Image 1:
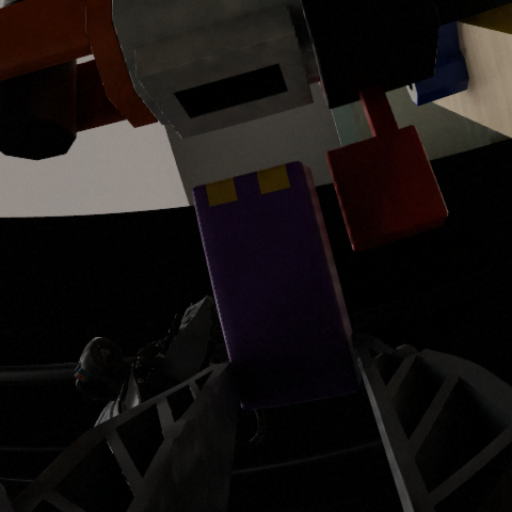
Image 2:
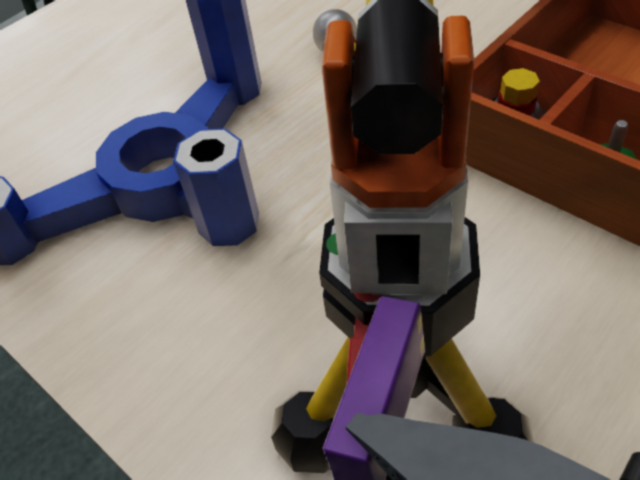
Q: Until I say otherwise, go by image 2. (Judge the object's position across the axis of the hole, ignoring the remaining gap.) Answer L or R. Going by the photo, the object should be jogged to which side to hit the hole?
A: L
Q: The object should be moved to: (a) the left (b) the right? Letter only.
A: a
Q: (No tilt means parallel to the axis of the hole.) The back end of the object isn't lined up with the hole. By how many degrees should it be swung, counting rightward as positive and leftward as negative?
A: +15°
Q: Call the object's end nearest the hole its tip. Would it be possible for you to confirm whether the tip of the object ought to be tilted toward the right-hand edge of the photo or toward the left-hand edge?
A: It ought to be tilted toward the left-hand edge.
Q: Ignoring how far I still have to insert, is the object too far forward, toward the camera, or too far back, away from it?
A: It's too far back.
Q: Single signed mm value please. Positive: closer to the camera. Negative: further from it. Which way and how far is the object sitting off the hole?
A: -0.6
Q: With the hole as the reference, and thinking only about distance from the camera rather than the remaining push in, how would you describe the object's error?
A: Further from the camera than the target
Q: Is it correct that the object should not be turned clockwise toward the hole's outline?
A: No
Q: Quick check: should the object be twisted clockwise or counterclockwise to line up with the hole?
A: clockwise
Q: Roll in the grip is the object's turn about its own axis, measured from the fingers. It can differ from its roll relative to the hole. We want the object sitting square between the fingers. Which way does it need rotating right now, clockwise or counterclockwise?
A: It needs rotating clockwise, by 5°.
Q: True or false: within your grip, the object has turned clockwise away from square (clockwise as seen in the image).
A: False
